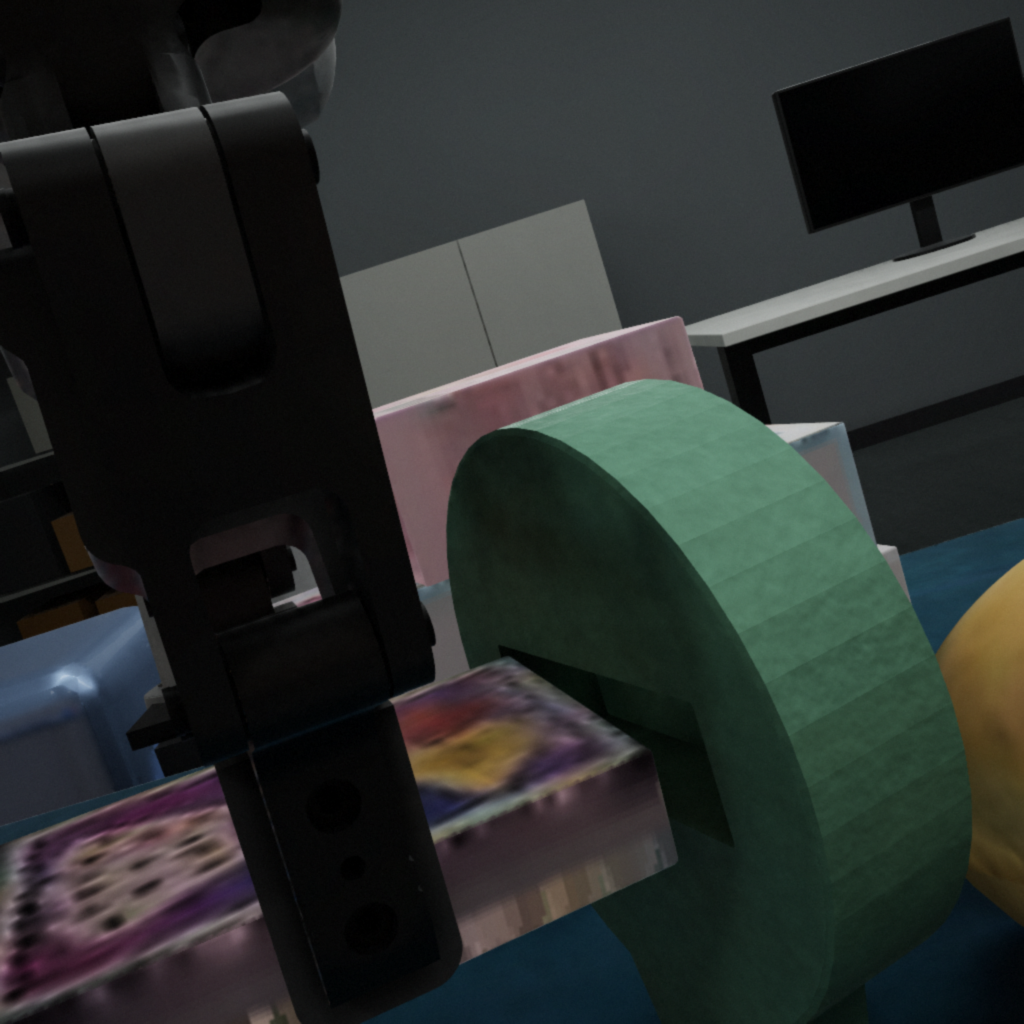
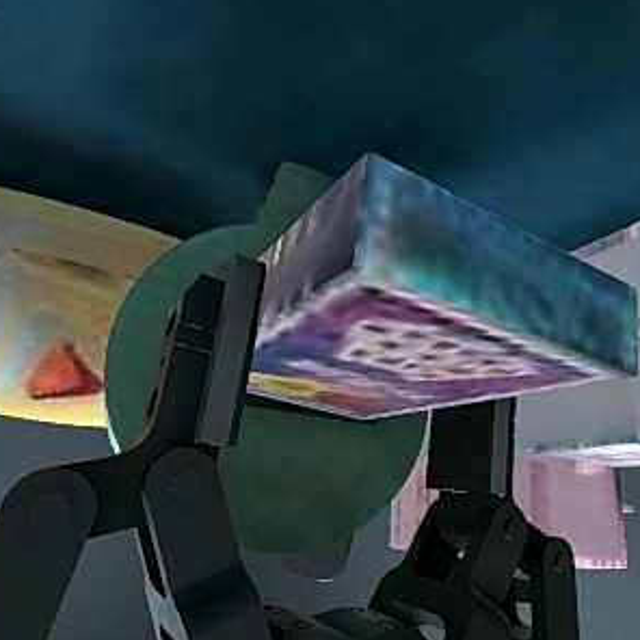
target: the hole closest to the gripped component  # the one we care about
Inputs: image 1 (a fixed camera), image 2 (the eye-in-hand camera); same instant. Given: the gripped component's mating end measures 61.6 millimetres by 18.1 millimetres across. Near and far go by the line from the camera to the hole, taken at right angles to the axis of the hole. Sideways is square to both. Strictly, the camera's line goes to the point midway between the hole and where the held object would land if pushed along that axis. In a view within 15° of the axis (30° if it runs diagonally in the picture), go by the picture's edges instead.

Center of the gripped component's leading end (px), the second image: (286, 373)
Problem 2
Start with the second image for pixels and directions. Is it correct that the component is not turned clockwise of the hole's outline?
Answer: No
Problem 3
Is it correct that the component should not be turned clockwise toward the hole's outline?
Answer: Yes
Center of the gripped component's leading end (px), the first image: (586, 741)
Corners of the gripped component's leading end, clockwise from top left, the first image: (509, 653), (660, 744), (688, 858), (532, 739)
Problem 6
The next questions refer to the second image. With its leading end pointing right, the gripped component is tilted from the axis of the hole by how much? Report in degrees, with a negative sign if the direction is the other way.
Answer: -6
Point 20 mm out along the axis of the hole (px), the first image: (499, 782)
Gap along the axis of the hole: 4.0 mm
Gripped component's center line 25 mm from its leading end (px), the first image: (449, 797)
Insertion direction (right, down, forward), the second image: [-0.43, 0.23, 0.87]
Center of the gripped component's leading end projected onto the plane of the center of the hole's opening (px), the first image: (605, 731)
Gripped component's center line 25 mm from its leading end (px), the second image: (323, 359)
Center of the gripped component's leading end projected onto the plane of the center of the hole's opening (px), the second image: (282, 376)
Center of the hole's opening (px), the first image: (598, 731)
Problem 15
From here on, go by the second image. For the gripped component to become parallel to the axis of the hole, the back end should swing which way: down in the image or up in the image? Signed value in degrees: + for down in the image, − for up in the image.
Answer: -3
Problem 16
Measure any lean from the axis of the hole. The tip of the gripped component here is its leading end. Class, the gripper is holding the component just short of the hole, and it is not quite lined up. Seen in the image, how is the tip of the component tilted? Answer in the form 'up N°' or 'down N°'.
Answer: up 3°
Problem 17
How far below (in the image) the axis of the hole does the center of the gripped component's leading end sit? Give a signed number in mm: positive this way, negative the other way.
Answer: 0.3
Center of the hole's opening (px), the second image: (289, 376)
